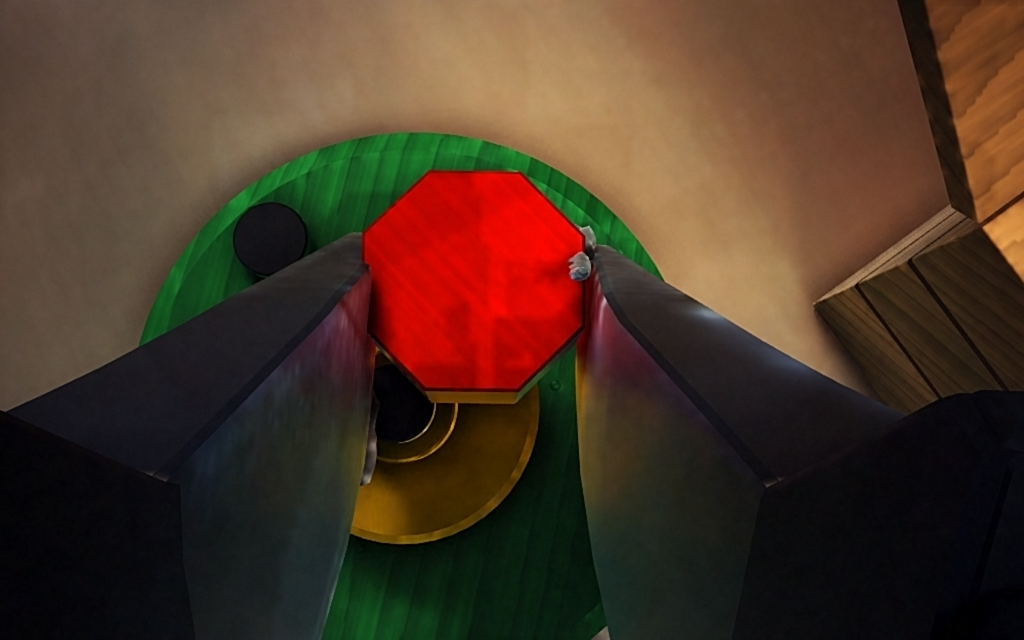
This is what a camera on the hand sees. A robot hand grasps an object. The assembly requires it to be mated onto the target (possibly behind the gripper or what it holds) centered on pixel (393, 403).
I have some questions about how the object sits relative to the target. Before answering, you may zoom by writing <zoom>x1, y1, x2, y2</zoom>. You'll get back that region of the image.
<zoom>340, 110, 790, 560</zoom>
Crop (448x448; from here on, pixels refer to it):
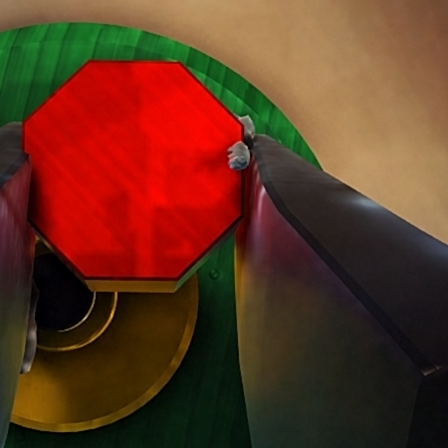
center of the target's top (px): (53, 291)
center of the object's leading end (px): (134, 194)
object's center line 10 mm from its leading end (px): (133, 177)
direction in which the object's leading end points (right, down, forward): [-0.02, 0.14, 0.99]
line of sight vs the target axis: 6 degrees
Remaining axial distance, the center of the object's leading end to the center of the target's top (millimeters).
Hard to tell when looking along the axis: about 0 to 12 mm. A side view would help.
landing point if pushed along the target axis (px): (134, 194)
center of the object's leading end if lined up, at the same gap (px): (53, 291)
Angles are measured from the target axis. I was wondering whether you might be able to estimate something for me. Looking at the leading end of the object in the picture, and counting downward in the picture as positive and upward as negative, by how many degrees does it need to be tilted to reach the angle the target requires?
-2°
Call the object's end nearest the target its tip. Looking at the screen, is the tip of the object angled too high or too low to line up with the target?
Too low
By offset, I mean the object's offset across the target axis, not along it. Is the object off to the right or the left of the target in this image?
The right
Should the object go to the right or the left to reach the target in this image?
The left
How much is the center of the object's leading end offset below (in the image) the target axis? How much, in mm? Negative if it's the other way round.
-10
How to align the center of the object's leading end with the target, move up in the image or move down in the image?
down
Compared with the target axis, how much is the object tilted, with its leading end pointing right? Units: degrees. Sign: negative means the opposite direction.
-1
